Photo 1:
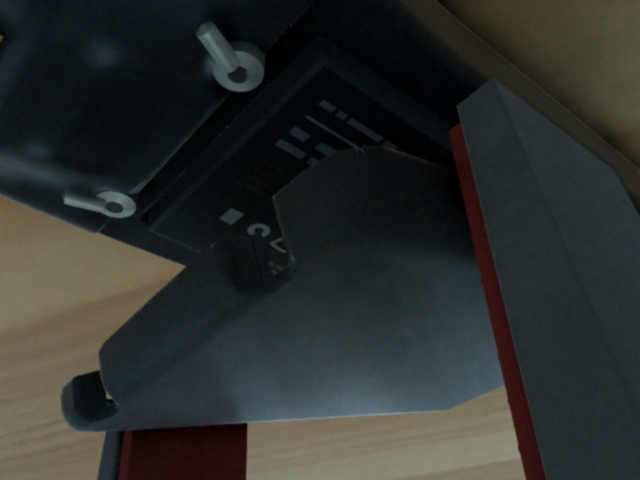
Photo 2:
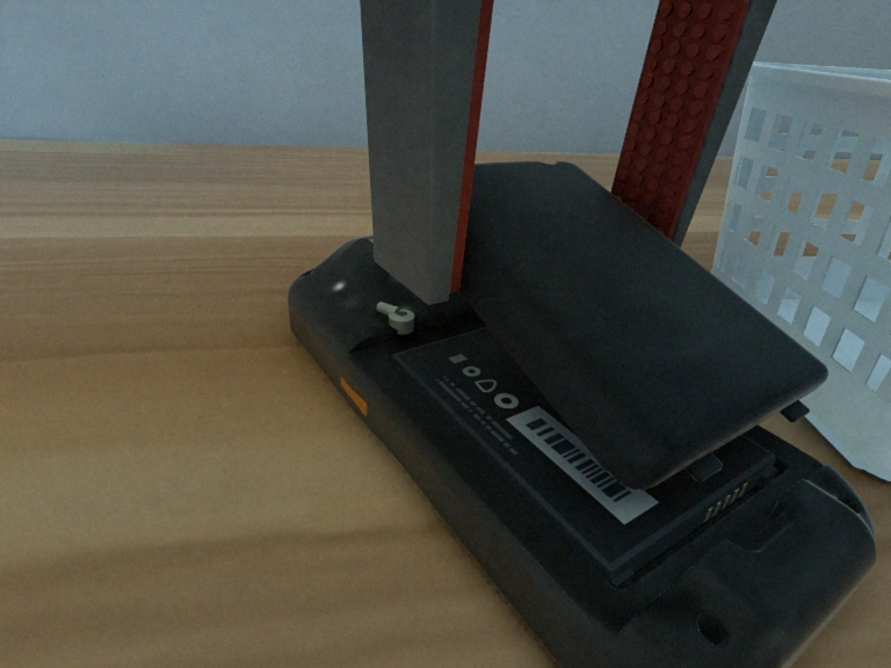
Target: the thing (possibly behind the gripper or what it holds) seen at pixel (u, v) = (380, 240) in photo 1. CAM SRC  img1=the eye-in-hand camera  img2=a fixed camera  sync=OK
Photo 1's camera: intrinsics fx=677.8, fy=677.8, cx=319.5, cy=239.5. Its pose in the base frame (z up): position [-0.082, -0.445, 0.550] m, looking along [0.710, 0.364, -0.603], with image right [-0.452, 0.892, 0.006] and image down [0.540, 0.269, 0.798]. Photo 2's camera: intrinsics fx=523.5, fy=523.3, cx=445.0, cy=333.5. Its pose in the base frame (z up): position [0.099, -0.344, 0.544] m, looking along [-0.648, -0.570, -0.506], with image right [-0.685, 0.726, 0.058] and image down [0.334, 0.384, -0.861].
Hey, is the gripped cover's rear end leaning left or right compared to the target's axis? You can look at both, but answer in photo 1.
Right
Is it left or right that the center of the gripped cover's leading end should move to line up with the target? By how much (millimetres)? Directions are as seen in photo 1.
Left, 2.7 mm
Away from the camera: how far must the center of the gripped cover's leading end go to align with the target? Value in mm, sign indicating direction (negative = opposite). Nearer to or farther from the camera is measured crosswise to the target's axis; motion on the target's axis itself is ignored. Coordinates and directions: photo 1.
+10.6
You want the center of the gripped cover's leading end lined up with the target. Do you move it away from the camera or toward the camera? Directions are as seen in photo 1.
Away
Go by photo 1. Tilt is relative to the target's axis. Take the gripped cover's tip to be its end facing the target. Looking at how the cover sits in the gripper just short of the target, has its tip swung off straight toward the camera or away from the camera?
Its tip has swung 11° toward the camera.
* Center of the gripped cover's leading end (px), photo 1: (402, 320)
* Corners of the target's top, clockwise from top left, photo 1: (141, 231), (321, 53), (608, 249), (413, 348)
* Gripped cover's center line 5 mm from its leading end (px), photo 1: (412, 350)
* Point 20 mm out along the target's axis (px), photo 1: (386, 331)
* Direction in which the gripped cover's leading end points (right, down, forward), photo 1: [-0.26, -0.86, 0.45]
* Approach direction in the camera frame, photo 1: [-0.01, -0.80, 0.60]
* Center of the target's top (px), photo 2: (564, 399)
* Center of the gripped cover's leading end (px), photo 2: (593, 287)
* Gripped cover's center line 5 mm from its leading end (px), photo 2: (604, 270)
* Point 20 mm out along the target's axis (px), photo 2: (581, 324)
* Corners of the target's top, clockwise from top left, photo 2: (388, 353), (540, 308), (781, 455), (612, 575)
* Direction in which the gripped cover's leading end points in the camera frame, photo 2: [-0.25, 0.70, 0.67]
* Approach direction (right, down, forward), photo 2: [-0.06, 0.86, 0.51]
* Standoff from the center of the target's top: 24.2 mm
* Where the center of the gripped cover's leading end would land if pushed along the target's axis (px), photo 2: (574, 375)
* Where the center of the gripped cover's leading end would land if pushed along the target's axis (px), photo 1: (391, 204)
